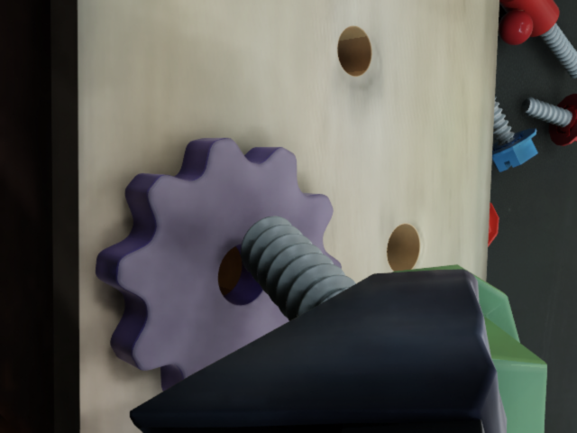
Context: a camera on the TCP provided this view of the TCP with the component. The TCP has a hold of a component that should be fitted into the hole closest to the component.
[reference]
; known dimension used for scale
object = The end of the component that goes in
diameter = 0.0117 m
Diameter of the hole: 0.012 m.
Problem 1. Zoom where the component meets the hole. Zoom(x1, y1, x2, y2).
zoom(150, 100, 410, 360)
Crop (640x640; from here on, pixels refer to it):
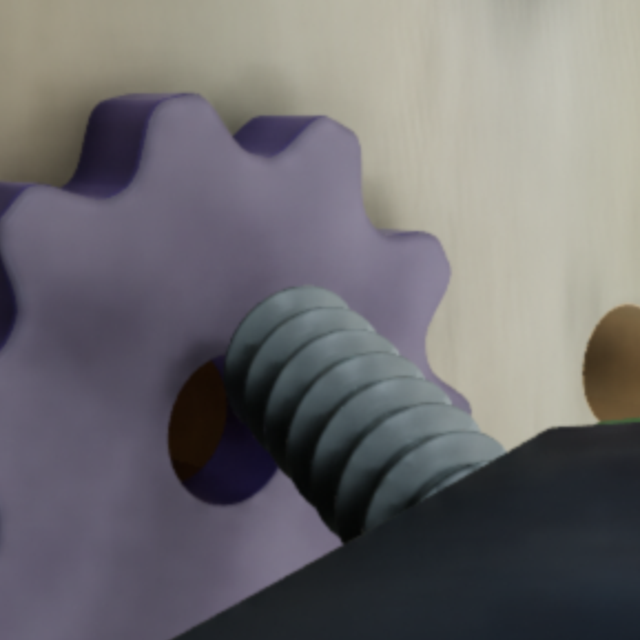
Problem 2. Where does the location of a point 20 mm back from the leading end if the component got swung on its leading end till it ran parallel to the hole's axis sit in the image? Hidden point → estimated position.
[477, 378]
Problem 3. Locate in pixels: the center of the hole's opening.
[232, 429]
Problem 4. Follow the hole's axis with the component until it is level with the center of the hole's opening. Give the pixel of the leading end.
[226, 335]
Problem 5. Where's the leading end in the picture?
[287, 345]
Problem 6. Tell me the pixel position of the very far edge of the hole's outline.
[289, 440]
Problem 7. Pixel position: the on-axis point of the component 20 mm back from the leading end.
[404, 469]
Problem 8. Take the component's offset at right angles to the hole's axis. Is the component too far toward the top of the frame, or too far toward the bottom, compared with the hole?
Too far toward the top
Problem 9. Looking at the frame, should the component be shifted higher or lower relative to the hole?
Lower
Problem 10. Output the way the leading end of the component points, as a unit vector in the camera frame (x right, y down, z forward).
[-0.41, -0.37, 0.84]
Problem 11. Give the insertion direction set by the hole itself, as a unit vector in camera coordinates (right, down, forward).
[-0.65, -0.08, 0.76]
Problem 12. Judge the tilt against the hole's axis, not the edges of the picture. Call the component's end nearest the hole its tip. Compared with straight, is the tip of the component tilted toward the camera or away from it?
The tip is tilted 10.5° away from the camera.
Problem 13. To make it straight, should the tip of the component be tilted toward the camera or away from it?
The tip should be tilted 10.5° toward the camera.
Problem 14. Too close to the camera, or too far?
Too close.
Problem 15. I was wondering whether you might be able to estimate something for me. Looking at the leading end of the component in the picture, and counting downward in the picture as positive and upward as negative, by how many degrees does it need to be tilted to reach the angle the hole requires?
+19.7°
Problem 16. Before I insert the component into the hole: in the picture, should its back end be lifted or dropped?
Lifted
